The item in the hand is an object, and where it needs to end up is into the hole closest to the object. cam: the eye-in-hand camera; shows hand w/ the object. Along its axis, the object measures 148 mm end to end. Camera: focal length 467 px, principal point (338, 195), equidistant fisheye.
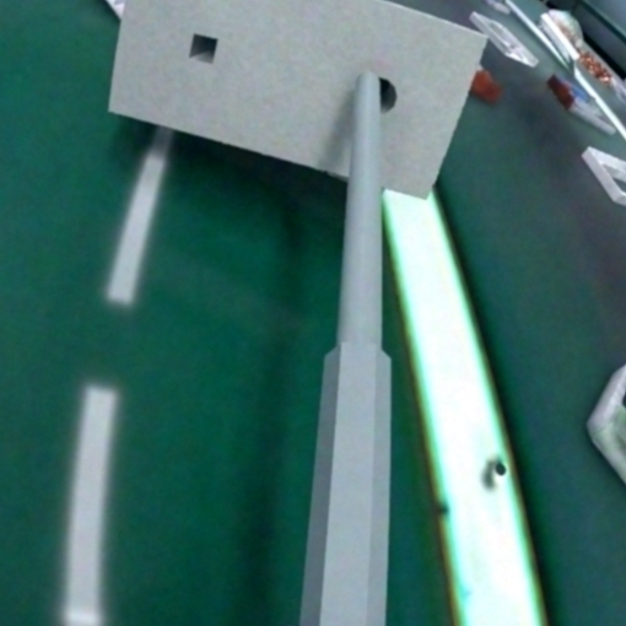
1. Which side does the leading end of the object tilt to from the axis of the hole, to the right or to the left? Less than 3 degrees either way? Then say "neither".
neither
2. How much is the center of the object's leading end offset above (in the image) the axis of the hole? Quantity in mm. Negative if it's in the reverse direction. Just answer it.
6
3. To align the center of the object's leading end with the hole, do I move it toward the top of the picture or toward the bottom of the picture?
Down
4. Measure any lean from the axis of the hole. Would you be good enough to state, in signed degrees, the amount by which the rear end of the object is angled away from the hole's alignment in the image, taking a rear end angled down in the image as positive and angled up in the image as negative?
+17.1°
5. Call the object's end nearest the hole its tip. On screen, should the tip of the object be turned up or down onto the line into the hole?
down
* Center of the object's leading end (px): (367, 81)
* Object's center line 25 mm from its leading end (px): (366, 127)
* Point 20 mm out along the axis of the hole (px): (380, 111)
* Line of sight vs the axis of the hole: 11.9 degrees
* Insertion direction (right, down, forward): [0.04, -0.40, 0.91]
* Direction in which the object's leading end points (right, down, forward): [0.06, -0.65, 0.75]
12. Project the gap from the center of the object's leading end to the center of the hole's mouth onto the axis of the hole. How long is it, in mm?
Can't tell exactly when looking along the axis: roughly 0 to 9 mm. A side view would settle it.
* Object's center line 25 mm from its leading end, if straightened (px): (369, 99)
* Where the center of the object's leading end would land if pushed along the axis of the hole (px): (367, 78)
